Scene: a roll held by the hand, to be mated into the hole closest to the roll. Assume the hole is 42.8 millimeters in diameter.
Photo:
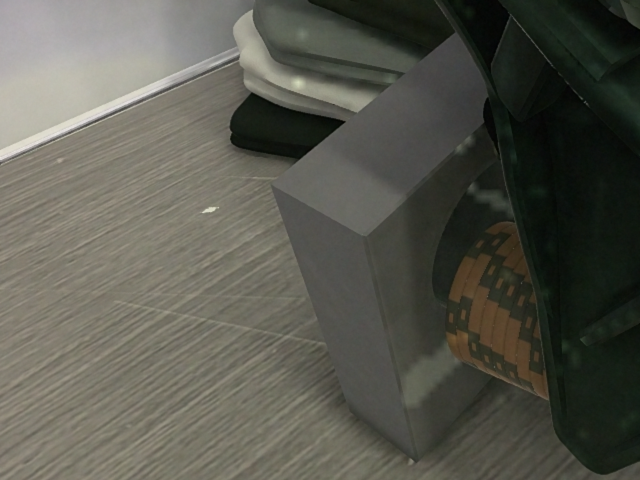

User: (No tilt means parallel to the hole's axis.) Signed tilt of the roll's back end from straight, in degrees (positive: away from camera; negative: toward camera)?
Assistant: -5.4°
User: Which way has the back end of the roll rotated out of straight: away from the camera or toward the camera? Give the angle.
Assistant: Toward the camera, 5.4°
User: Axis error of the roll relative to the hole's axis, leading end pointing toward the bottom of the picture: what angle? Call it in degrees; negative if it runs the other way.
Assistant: +8.2
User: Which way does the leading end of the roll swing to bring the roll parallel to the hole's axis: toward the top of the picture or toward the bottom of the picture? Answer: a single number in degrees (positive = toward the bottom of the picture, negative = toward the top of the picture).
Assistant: -8.2
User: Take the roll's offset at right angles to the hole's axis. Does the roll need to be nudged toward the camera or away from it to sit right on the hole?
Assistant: Toward it
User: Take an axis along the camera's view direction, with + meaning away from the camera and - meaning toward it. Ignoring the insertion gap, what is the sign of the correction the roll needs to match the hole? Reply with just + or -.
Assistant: -
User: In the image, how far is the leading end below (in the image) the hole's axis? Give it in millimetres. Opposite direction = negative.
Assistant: +12.9
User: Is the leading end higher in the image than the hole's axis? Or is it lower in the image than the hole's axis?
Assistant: lower
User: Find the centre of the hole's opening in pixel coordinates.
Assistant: (485, 234)
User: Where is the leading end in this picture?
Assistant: (489, 292)
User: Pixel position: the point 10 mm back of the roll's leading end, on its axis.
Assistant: (522, 305)
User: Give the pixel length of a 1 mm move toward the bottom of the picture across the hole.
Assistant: 3.9
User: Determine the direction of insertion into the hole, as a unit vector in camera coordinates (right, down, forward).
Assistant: [-0.69, -0.41, 0.59]
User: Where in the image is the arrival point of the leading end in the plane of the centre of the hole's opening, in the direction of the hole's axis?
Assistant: (474, 284)
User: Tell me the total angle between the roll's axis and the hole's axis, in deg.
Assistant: 9.8°
